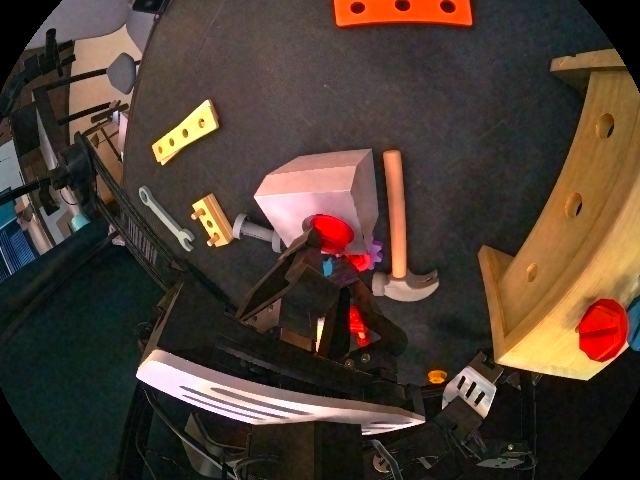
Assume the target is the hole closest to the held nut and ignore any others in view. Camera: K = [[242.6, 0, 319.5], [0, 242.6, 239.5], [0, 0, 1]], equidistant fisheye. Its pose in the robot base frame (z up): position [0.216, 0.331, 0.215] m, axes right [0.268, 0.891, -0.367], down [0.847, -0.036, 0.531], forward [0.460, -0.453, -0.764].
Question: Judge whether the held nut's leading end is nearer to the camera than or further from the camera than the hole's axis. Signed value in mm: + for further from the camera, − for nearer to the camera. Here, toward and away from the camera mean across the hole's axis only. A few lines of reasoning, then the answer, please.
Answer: Leading end at [331, 230], hole at [326, 231]
Gap along the axis ≈ 1.7 mm
Pushed straight in, it lands at [332, 228]
Its miss has a component of 4.8 px nearer to the camera
Scale that way ≈ 0.79 px/mm
Offset = 4.8 / 0.79 = 6.1 mm
Answer: -6.1
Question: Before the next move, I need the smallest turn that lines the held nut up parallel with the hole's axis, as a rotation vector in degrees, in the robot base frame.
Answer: [-5, -2, 2]
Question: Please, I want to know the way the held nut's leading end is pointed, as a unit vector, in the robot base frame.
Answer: [-0.39, 0.10, -0.92]
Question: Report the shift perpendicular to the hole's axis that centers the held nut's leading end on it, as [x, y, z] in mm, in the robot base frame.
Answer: [3.2, -6.3, -1.2]
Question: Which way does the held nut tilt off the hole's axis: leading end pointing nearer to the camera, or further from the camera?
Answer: nearer
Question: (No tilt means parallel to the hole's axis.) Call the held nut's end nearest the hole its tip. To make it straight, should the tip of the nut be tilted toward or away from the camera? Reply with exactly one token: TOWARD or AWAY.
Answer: AWAY
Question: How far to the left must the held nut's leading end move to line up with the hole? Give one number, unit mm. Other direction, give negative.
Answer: 3.7
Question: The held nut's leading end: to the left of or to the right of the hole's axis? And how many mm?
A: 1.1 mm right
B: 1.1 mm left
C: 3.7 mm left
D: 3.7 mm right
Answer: D
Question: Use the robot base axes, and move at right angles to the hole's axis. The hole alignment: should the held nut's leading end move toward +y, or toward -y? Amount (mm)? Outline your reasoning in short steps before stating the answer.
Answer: Move to the right ≈ -3.7 mm, along [0.48, 0.86, -0.18]
Move further from the camera ≈ 6.2 mm, along [0.80, -0.52, -0.30]
y: -3.7 × 0.86 + 6.2 × -0.52 = -6.4 mm
Answer: -y, 6.4 mm
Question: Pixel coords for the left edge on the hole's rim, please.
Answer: [301, 224]
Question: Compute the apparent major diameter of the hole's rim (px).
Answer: 51 px
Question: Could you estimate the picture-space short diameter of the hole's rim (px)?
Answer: 30 px
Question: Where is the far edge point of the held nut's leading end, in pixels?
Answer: [328, 241]
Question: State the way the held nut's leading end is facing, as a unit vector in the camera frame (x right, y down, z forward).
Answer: [0.32, -0.82, 0.48]
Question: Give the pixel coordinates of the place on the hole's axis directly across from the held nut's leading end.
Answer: [325, 233]
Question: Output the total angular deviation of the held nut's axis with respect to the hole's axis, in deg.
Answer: 6°
